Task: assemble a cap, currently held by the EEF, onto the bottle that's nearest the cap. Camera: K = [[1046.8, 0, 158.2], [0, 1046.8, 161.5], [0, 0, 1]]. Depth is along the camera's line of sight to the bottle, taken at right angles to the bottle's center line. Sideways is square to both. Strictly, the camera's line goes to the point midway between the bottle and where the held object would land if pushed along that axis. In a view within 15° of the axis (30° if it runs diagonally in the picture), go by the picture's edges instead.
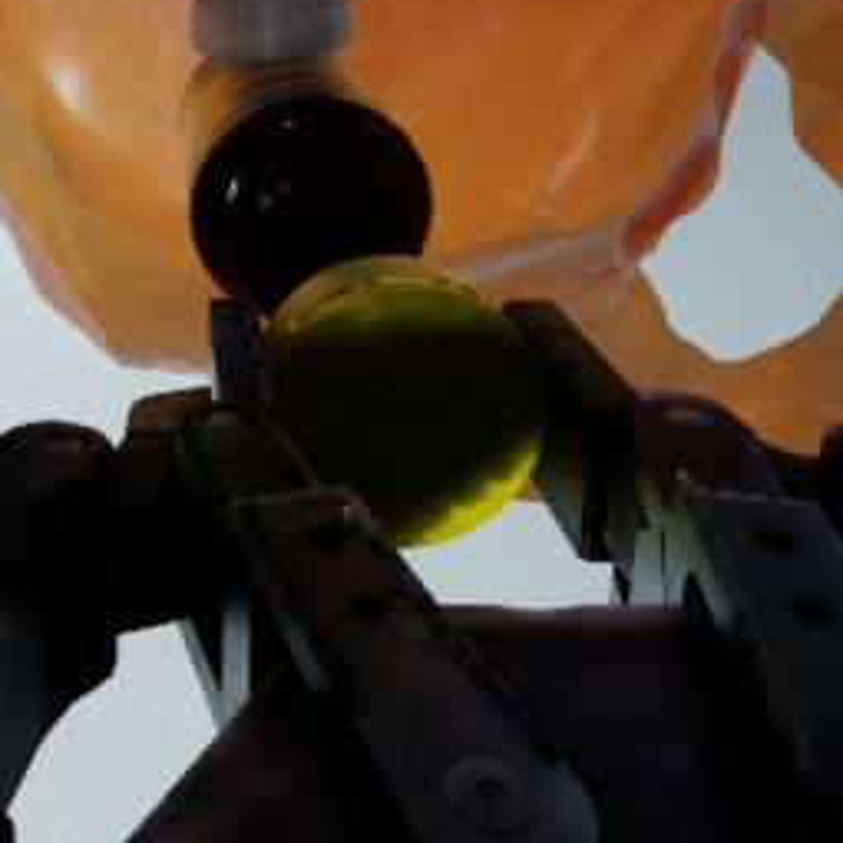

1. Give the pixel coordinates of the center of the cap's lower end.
(383, 379)
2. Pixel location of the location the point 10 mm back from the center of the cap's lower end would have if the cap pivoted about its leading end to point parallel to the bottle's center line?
(397, 414)
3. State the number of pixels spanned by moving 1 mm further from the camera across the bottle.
5.0
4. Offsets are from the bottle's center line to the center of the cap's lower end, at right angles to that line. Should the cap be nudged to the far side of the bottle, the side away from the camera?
No
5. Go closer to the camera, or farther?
Closer.
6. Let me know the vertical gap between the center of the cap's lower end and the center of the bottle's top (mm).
36
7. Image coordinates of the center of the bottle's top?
(330, 261)
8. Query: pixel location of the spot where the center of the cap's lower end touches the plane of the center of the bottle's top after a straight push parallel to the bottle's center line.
(343, 281)
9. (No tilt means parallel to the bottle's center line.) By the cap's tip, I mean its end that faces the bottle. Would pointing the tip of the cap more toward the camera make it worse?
No
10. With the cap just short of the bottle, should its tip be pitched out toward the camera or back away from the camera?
Out toward the camera
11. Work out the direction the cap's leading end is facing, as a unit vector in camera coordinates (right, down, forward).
[0.00, -0.24, 0.97]
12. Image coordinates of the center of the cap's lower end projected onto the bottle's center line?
(368, 355)
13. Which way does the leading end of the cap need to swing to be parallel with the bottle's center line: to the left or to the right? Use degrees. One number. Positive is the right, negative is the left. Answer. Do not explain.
1
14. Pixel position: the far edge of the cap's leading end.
(427, 487)
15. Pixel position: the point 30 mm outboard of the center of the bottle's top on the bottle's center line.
(361, 336)
